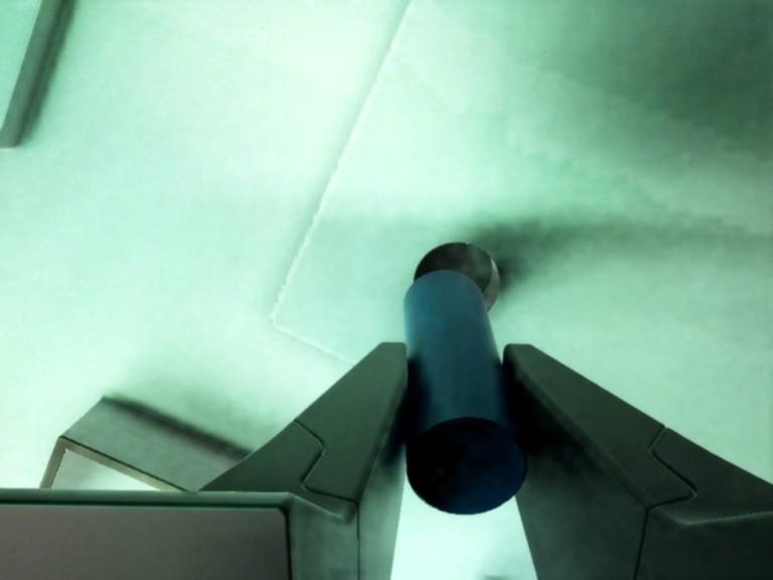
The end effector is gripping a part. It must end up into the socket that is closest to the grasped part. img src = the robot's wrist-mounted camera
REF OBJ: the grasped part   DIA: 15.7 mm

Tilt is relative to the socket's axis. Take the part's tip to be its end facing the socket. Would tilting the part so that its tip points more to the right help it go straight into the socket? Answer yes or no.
yes

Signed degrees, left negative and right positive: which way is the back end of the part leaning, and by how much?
+1.8°

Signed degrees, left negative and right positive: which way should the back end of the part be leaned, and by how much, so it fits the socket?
-1.8°

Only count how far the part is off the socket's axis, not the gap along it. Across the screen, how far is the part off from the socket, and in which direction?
3 mm to the left

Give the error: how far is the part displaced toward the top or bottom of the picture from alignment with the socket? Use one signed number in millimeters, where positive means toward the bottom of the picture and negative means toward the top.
+3 mm

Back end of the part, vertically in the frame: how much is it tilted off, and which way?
9.8°, down

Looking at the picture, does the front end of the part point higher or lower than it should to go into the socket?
higher
